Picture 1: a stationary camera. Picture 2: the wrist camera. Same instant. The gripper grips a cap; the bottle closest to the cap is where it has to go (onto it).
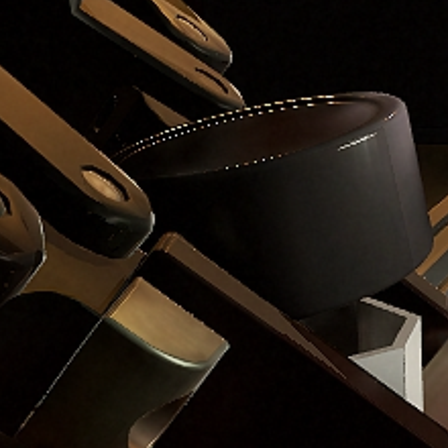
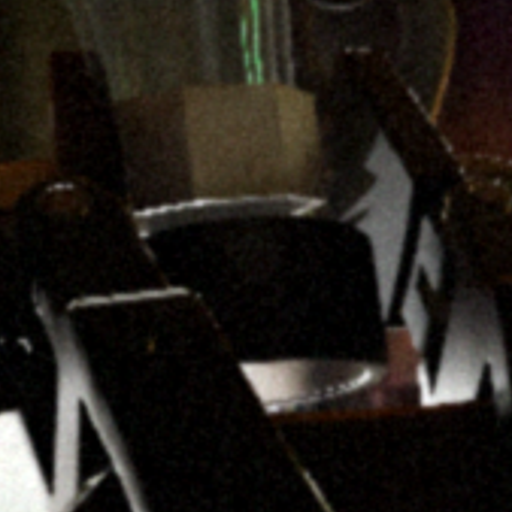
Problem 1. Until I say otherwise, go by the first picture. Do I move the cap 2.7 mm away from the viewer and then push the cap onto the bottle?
No. That move goes the wrong way. Swing the cap's back end 11° to the right, pivoting on its leading end. Move the cap 2.7 mm toward the viewer. Then slide it straight on.

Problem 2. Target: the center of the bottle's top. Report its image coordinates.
x=289, y=329

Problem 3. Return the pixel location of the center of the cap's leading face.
x=283, y=276

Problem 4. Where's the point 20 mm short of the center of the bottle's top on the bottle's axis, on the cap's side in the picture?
x=279, y=154

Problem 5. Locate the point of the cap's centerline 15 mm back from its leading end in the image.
x=251, y=151

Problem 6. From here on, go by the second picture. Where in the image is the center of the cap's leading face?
x=234, y=256

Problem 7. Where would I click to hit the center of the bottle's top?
x=208, y=216

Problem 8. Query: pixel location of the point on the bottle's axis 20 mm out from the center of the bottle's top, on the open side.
x=226, y=374

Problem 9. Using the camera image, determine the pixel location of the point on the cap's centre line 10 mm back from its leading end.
x=241, y=333

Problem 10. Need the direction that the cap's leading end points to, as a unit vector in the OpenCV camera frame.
[-0.04, -0.91, 0.41]

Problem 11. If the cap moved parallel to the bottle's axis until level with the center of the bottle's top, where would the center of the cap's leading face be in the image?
x=229, y=214

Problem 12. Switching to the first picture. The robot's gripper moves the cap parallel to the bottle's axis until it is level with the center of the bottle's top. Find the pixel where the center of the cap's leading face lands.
x=286, y=322
